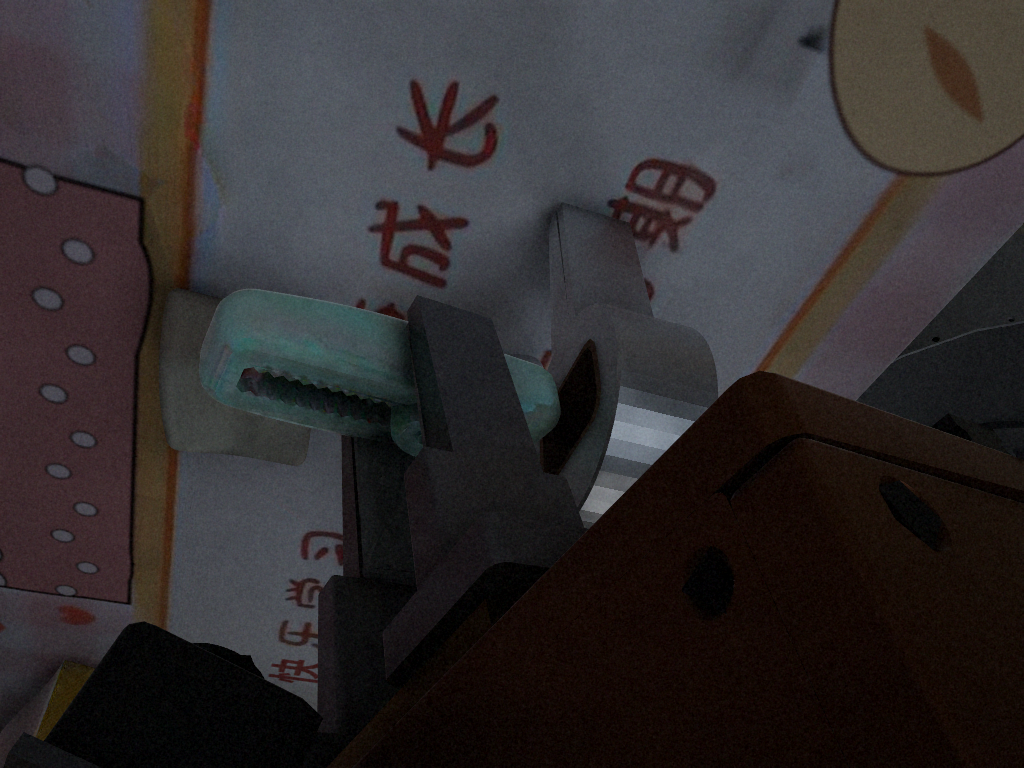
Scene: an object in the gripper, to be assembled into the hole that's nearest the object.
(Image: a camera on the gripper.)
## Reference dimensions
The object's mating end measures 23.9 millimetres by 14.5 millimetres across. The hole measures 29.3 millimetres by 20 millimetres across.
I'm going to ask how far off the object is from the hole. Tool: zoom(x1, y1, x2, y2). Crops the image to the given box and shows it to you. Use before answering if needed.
zoom(60, 50, 670, 660)
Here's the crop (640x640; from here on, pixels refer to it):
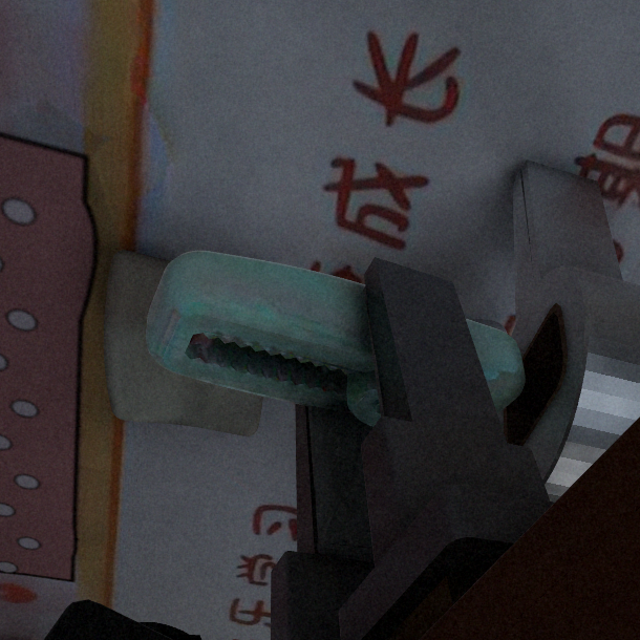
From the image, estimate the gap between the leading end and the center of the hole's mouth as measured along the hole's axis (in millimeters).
5.5
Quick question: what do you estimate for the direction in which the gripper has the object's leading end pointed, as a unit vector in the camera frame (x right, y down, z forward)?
[0.86, 0.22, 0.46]
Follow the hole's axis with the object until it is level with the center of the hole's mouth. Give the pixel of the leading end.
(530, 393)
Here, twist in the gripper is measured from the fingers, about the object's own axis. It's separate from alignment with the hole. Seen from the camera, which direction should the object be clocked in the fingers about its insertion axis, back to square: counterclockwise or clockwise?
counterclockwise
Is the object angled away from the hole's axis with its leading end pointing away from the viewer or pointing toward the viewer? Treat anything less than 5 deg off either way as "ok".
away
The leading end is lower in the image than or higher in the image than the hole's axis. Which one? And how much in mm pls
2.1 mm lower
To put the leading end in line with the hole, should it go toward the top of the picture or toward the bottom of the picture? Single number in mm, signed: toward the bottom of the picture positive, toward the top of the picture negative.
-2.1
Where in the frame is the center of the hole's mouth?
(532, 383)
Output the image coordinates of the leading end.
(505, 387)
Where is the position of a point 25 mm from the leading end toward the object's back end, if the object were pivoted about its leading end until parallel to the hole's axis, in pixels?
(388, 360)
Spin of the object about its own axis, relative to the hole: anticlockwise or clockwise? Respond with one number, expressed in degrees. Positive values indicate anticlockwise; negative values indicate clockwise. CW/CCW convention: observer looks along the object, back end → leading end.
-7
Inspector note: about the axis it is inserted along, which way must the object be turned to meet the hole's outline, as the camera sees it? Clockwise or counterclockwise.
counterclockwise
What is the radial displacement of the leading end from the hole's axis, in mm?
2.1
